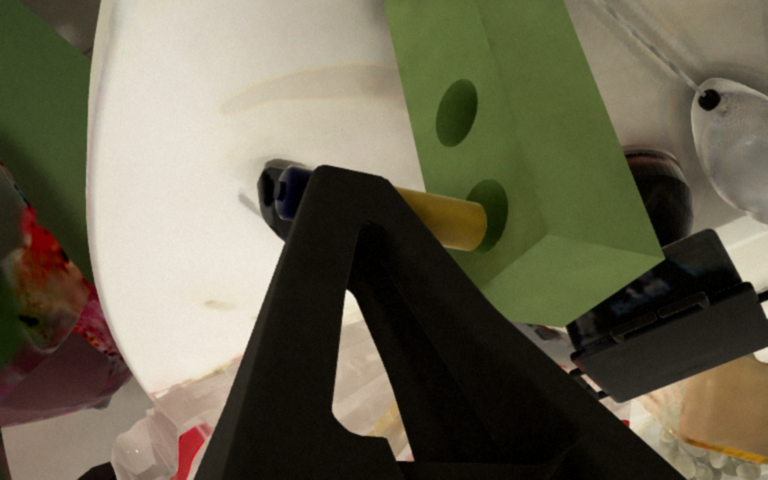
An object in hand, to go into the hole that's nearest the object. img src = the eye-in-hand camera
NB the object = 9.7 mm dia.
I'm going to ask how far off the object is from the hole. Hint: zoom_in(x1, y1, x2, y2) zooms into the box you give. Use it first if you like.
zoom_in(360, 120, 570, 330)
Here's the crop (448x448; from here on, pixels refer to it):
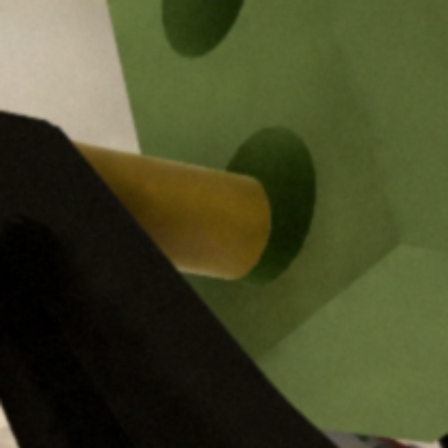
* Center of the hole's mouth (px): (263, 205)
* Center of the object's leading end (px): (245, 229)
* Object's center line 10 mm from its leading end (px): (154, 212)
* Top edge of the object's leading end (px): (256, 177)
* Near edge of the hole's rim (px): (313, 215)
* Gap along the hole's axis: 3 mm
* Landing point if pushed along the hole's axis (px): (269, 233)
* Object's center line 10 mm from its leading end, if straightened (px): (158, 211)
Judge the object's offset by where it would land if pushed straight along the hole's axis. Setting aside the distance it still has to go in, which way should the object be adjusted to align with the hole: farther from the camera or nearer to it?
Farther
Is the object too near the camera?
Yes
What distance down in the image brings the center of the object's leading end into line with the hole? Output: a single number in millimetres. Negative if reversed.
-3
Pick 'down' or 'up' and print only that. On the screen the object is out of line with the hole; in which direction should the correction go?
up
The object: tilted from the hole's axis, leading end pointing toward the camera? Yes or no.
Yes
